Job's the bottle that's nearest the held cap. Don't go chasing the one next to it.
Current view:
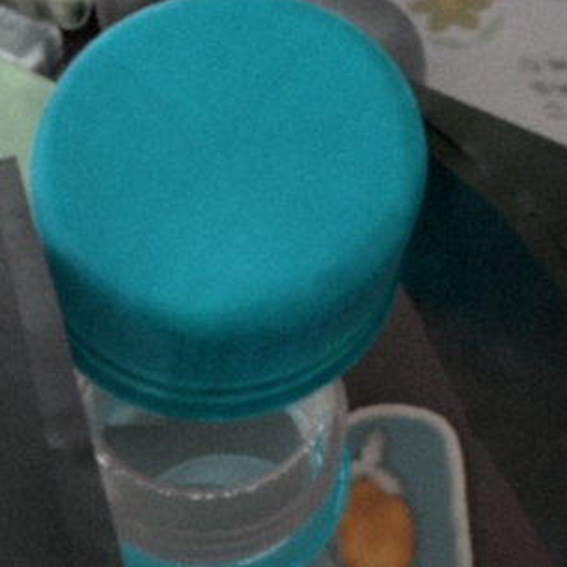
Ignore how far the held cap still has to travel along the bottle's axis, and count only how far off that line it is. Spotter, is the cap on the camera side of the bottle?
No
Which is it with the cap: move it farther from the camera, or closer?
Move it closer to the camera, 9 mm.
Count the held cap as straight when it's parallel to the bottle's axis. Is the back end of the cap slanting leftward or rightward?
It slants rightward.
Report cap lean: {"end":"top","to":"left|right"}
{"end":"top","to":"right"}
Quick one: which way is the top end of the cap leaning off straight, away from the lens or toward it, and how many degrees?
Toward the lens, 10.4°
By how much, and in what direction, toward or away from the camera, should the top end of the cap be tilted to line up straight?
10.4° away from the camera
